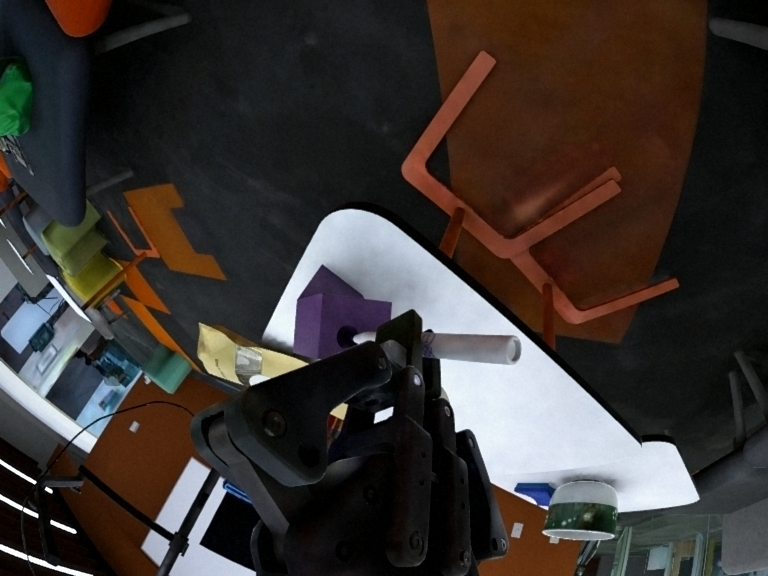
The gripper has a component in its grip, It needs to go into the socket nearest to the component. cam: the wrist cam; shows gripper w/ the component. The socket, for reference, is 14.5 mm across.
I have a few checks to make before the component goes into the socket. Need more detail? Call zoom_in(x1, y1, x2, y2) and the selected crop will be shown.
zoom_in(310, 280, 410, 380)
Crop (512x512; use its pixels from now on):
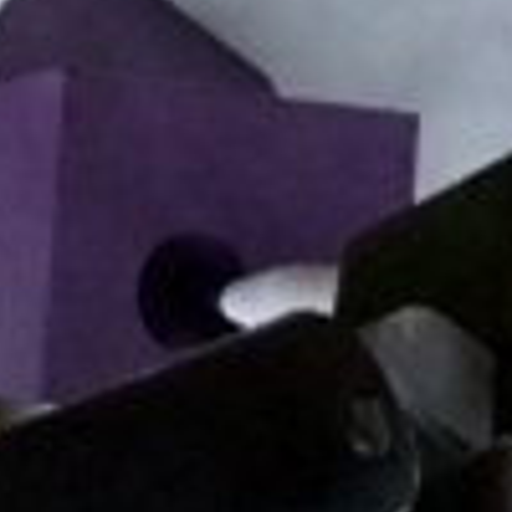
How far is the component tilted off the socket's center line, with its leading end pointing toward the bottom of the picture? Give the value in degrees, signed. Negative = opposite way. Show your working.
Leading end at (204, 297)
20 mm back along its center line: (303, 306)
If it were straight, that would be at (285, 302)
The difference has a component of 3.1 px toward the bottom of the picture
At about 9.61 px/mm, that's 3.1 / 9.61 = 0.3 mm
Its tail end leans asin(0.3 / 20) = 1° that way, so its leading end points toward the top of the picture
=> -1
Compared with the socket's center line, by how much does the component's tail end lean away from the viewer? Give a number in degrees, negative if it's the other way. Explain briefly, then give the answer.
Leading end at (204, 297)
20 mm back along its center line: (303, 306)
If it were straight, that would be at (285, 302)
The difference has a component of 18.1 px away from the viewer
At about 8.54 px/mm, that's 18.1 / 8.54 = 2.1 mm
Its tail end leans asin(2.1 / 20) = 6° that way, so its leading end points toward the viewer
=> 6
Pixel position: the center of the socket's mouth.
(194, 294)
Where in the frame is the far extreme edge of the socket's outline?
(251, 298)
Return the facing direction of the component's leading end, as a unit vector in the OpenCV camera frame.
[-0.59, 0.07, 0.80]
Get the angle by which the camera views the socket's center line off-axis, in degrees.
24
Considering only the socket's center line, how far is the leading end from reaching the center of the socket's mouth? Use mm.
3.0 mm
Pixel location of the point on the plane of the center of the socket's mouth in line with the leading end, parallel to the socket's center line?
(193, 296)
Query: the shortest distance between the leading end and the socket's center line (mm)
0.3
